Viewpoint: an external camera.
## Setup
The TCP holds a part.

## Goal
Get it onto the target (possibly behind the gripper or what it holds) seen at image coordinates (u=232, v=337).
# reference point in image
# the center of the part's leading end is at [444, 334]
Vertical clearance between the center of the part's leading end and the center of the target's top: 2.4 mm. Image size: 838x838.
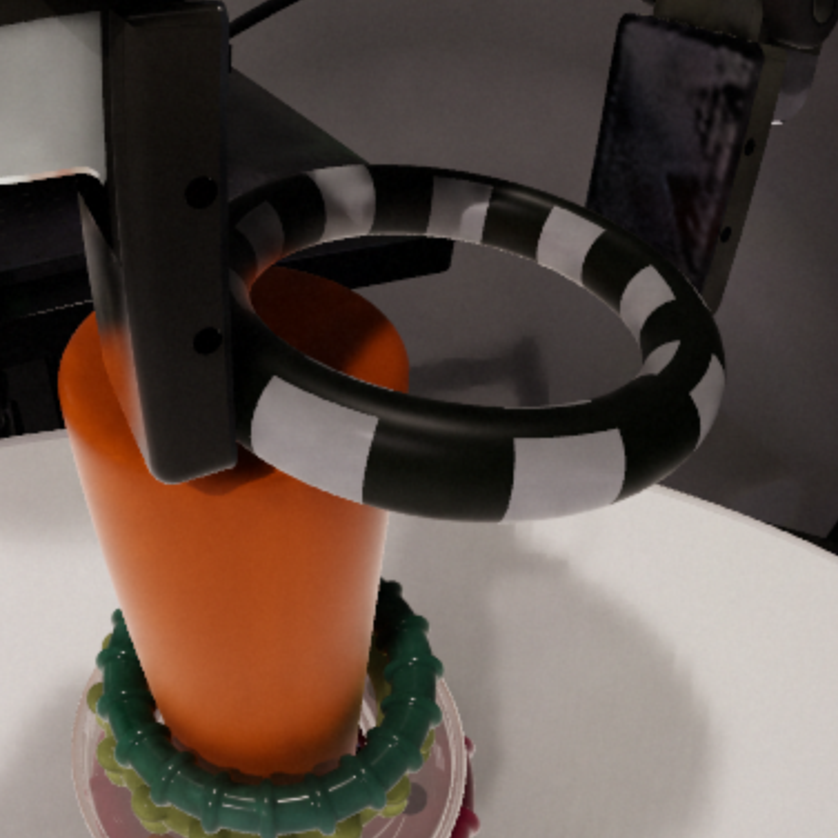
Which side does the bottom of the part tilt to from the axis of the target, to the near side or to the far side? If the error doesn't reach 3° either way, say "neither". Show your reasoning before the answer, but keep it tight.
Bottom at [444, 334]
10 mm back along its center line: [459, 254]
If it were straight, that would be at [458, 253]
The difference has a component of 0.2 px to the near side
At about 4.5 px/mm, that's 0.2 / 4.5 = 0.0 mm
Its rear end leans asin(0.0 / 10) = 0° that way
So: neither
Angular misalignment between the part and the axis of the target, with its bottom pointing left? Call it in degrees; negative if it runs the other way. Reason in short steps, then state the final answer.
Bottom at [444, 334]
10 mm back along its center line: [459, 254]
If it were straight, that would be at [458, 253]
The difference has a component of 1.2 px right
At about 9.63 px/mm, that's 1.2 / 9.63 = 0.1 mm
Its rear end leans asin(0.1 / 10) = 1° that way, so its bottom points left
So: 1
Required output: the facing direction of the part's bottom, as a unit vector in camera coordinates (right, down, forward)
[-0.17, 0.77, 0.61]
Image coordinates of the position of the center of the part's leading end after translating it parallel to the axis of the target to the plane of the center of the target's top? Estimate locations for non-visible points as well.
[441, 352]
